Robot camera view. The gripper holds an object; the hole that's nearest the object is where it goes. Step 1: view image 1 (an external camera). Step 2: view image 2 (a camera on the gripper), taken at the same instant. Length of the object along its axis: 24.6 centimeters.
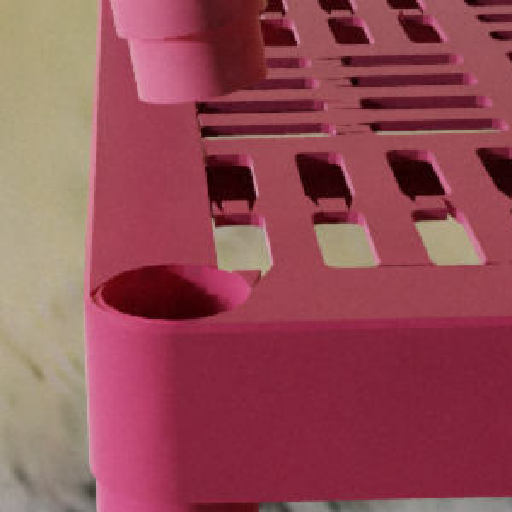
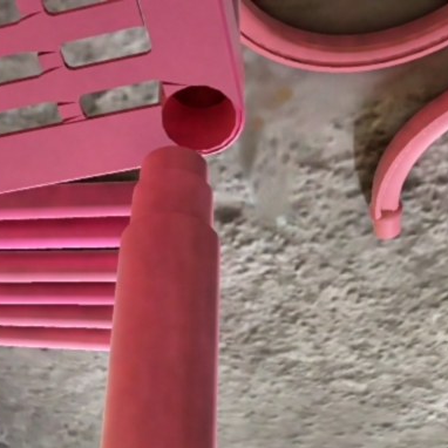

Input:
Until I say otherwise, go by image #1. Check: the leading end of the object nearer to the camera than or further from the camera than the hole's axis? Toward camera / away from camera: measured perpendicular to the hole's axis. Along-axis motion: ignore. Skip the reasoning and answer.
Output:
Further
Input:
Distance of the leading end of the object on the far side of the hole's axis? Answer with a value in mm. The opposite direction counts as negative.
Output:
5
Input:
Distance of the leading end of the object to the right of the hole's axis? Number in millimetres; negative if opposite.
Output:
4
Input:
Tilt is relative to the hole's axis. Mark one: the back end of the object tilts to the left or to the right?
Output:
left
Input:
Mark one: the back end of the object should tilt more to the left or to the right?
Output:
right
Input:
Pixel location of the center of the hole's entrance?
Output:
(175, 292)
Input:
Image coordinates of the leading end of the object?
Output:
(203, 84)
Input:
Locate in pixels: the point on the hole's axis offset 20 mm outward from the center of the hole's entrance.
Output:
(173, 155)
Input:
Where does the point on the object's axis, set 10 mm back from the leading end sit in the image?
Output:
(190, 11)
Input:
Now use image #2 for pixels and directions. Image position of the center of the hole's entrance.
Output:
(198, 118)
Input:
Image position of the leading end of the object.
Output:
(174, 170)
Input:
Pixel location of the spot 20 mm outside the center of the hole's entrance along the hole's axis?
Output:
(197, 161)
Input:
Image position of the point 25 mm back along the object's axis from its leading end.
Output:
(170, 246)
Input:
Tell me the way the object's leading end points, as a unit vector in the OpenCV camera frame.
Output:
[0.05, -0.87, 0.49]
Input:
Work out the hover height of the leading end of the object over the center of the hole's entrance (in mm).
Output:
28 mm
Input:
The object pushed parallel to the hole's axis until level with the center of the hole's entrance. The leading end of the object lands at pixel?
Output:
(178, 108)
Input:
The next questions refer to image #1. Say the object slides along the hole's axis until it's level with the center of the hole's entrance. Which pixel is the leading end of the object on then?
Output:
(204, 278)
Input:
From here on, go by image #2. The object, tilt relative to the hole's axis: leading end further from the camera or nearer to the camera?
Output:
Nearer
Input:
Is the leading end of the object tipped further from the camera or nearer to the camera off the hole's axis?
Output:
Nearer
